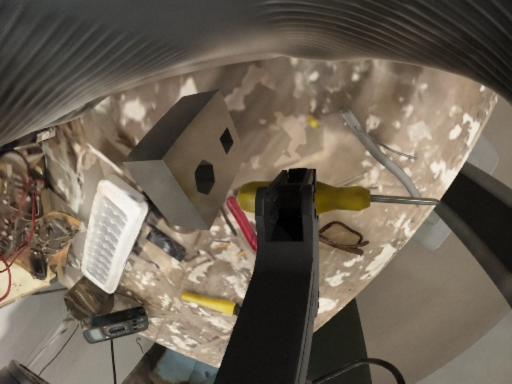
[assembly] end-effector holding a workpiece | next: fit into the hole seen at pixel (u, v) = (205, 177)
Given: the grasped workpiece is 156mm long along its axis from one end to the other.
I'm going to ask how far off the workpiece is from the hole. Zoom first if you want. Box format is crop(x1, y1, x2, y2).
crop(150, 80, 380, 310)
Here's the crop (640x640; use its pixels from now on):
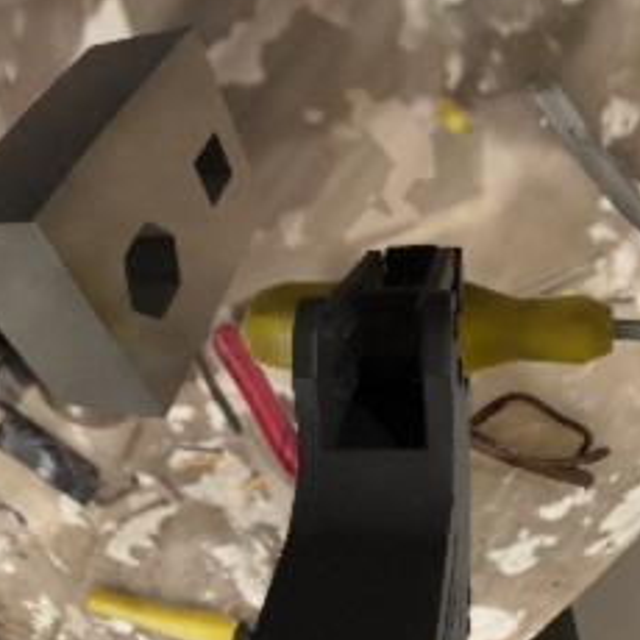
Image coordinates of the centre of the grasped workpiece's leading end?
[251, 328]
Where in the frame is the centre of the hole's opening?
[153, 270]
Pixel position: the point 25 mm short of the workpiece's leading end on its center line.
[335, 329]
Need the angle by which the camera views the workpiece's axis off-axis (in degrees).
66
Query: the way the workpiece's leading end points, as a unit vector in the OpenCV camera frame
[-0.94, 0.00, 0.35]
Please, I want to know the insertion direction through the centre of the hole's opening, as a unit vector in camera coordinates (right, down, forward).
[-0.92, -0.04, 0.39]
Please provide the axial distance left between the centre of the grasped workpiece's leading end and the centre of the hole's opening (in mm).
21
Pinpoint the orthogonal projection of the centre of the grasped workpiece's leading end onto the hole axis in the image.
[220, 272]
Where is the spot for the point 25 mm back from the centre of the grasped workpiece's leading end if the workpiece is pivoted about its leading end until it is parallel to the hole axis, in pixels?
[334, 333]
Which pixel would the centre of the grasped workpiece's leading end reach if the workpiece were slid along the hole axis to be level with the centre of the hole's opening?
[188, 325]
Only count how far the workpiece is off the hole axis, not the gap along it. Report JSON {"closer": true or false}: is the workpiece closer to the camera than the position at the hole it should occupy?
{"closer": false}
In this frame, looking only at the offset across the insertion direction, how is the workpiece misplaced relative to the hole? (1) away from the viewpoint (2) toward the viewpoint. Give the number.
1
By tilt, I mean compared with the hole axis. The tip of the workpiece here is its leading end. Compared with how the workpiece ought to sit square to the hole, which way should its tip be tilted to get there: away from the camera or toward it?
Away from the camera
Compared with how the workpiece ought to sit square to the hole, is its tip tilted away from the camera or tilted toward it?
Toward it
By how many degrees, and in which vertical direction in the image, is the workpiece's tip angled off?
2° down
